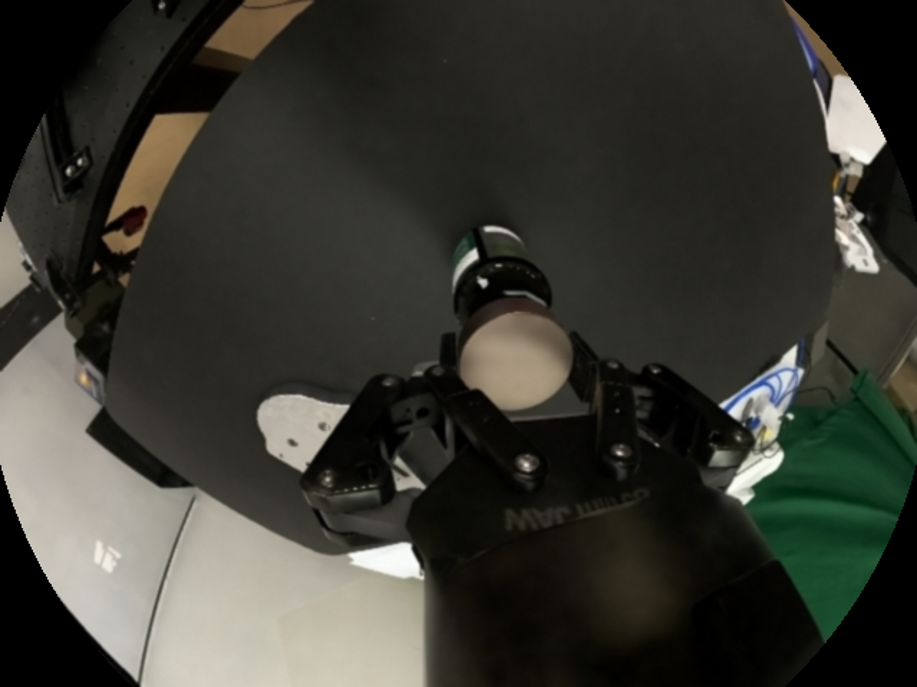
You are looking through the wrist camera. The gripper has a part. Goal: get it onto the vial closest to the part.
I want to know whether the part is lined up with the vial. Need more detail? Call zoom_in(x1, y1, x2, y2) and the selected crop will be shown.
zoom_in(430, 240, 600, 410)
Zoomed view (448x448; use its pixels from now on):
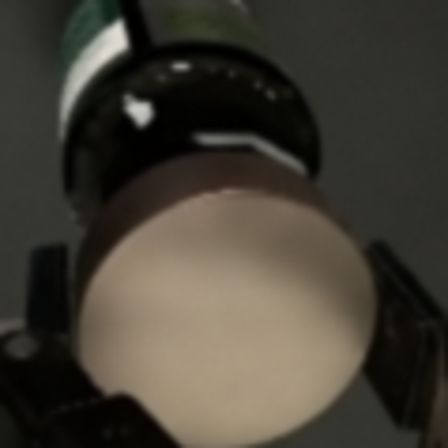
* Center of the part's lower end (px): [214, 282]
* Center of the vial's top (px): [214, 234]
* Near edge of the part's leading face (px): [176, 157]
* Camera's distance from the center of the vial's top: 18.4 cm
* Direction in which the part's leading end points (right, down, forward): [-0.03, -0.50, 0.86]
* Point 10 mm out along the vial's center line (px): [222, 261]
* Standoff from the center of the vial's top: 20.4 mm
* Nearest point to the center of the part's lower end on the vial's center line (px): [231, 291]
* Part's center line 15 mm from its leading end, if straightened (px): [227, 331]
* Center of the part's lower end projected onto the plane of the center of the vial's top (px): [198, 225]

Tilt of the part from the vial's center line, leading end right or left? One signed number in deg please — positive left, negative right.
1

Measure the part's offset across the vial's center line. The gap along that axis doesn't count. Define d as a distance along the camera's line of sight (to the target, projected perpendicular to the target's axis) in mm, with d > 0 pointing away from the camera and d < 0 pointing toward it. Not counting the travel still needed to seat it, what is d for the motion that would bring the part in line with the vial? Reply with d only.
3.4

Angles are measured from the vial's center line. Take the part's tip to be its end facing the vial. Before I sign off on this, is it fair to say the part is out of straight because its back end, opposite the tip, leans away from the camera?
No
